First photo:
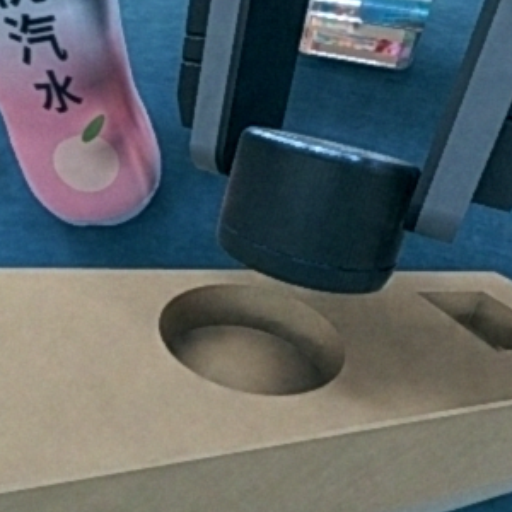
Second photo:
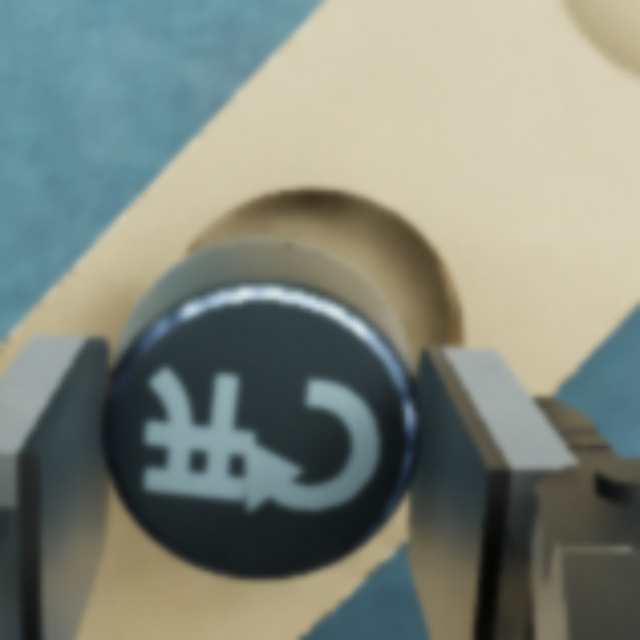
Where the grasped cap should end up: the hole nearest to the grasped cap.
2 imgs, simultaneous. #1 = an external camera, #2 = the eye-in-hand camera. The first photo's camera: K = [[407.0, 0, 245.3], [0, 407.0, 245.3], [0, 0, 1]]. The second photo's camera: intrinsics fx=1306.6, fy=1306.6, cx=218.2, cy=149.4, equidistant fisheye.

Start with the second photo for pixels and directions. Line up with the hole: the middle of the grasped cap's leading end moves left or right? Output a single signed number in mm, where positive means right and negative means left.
5.7

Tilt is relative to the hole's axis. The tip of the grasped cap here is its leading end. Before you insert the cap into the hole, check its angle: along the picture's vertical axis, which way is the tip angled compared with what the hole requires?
Up

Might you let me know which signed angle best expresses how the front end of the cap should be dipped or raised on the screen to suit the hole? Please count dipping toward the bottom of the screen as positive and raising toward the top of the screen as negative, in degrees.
+3°
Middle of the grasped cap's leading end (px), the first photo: (301, 253)
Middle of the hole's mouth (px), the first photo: (253, 328)
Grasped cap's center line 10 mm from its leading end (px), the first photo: (316, 199)
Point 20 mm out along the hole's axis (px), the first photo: (273, 234)
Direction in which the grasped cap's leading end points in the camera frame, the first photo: [-0.21, 0.92, 0.32]
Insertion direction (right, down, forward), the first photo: [-0.18, 0.92, 0.36]
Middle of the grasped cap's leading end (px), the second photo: (262, 381)
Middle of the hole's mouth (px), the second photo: (310, 342)
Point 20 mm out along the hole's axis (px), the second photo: (318, 383)
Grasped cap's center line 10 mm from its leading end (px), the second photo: (262, 410)
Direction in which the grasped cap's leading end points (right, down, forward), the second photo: [0.04, -0.11, 0.99]
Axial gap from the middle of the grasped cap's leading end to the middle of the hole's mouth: 18.0 mm
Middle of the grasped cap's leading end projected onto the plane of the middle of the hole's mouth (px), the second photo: (261, 344)
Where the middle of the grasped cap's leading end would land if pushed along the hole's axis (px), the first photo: (280, 339)

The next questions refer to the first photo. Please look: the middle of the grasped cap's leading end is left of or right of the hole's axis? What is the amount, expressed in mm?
5.5 mm right

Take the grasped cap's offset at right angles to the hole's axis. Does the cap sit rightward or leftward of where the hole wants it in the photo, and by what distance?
Rightward, 5.5 mm
